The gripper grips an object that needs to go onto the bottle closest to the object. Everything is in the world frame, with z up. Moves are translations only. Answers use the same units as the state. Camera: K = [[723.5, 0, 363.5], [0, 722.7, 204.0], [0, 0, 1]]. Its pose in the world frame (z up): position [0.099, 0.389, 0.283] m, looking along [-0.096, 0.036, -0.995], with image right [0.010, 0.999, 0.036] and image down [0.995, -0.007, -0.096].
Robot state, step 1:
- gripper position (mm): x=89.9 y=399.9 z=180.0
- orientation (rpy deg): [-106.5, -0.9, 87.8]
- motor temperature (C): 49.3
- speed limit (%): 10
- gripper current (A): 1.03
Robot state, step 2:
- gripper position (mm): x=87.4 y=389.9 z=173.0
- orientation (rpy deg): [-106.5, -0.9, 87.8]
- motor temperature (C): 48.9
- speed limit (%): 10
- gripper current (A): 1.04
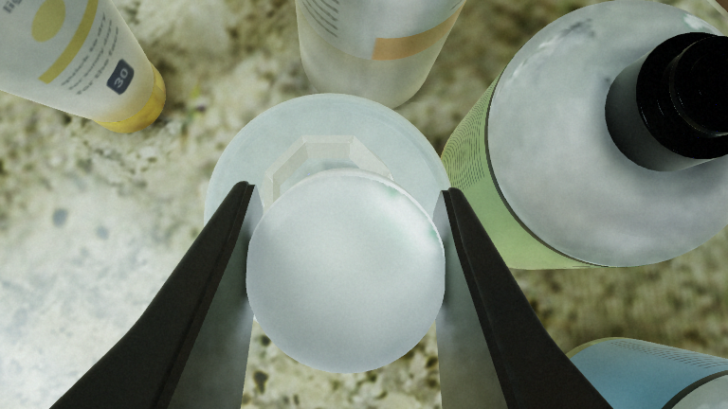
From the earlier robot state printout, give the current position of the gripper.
x=87.4 y=389.9 z=173.0
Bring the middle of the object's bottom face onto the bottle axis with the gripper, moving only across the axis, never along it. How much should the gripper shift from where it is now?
x=-10.4 y=-3.2 z=0.0
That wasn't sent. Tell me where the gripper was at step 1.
x=89.9 y=399.9 z=180.0
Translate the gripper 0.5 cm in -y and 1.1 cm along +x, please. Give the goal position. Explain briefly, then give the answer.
Now at x=87.4 y=389.9 z=173.0
Move by x=11.0 y=-5.0 z=0.0
x: 87.4 + 11.0 = 98.4
y: 389.9 - 5.0 = 384.9
z: 173.0 + 0.0 = 173.0
Answer: x=98.4 y=384.9 z=173.0
